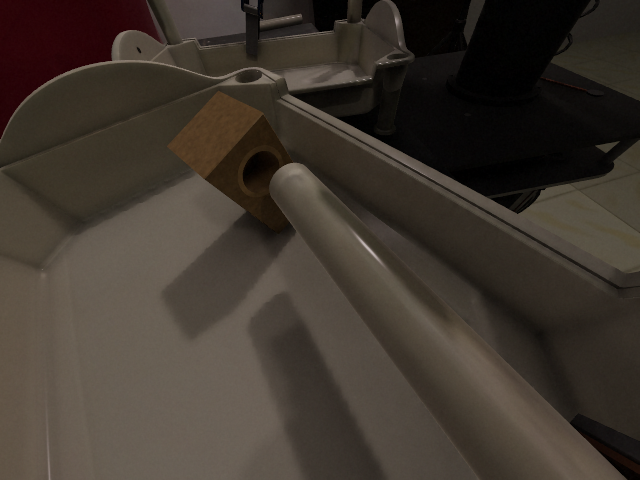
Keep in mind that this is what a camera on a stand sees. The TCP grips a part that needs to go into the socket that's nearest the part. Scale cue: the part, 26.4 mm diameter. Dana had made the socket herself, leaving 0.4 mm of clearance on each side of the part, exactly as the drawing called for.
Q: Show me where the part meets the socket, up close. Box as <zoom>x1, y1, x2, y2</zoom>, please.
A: <zoom>190, 100, 460, 370</zoom>
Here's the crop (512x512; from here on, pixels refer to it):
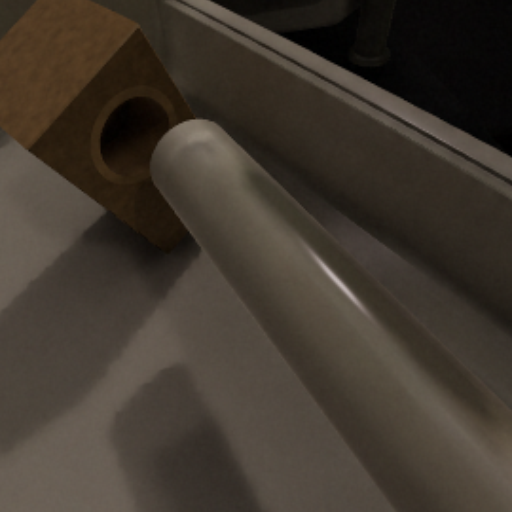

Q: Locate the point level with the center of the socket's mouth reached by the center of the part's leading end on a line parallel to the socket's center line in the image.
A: (143, 128)

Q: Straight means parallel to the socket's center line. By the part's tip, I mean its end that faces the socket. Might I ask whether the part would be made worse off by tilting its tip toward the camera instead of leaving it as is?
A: No

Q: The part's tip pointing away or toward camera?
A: away

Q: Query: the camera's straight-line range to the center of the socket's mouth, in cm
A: 14.5 cm

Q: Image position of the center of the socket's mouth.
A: (137, 138)

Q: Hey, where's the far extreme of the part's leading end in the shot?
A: (215, 178)

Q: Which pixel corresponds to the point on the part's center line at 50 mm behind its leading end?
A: (285, 269)

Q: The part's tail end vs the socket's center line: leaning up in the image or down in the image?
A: Down

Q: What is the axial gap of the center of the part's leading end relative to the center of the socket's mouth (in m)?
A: 0.0236 m

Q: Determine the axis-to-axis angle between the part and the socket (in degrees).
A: 14.1 degrees
